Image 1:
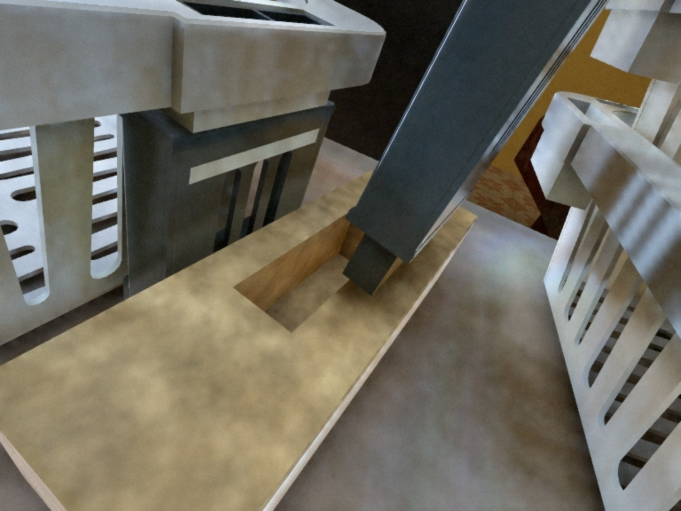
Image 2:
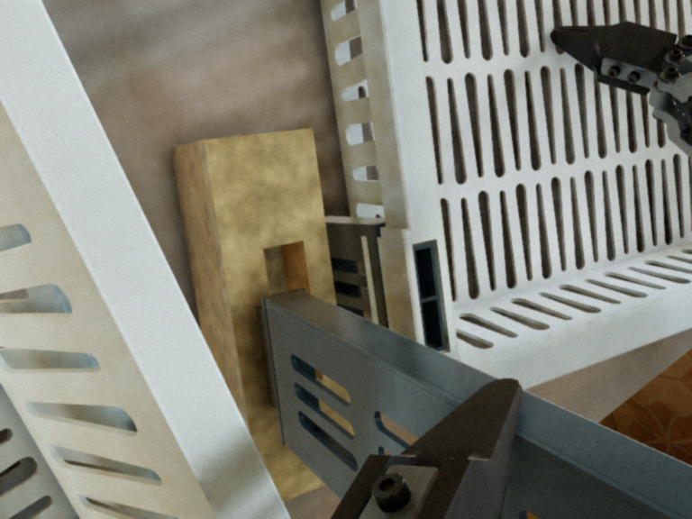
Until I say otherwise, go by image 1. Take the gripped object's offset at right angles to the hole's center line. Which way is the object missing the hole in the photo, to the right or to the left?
It's missing it to the right.
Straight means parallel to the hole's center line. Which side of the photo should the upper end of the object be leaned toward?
The left.
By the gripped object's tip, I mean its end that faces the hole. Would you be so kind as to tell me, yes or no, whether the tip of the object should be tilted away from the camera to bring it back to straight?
Yes
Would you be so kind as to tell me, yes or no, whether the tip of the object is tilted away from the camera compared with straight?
No
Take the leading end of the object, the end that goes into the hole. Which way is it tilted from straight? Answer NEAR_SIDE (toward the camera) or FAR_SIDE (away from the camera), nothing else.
NEAR_SIDE
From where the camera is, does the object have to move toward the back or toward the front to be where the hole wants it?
front
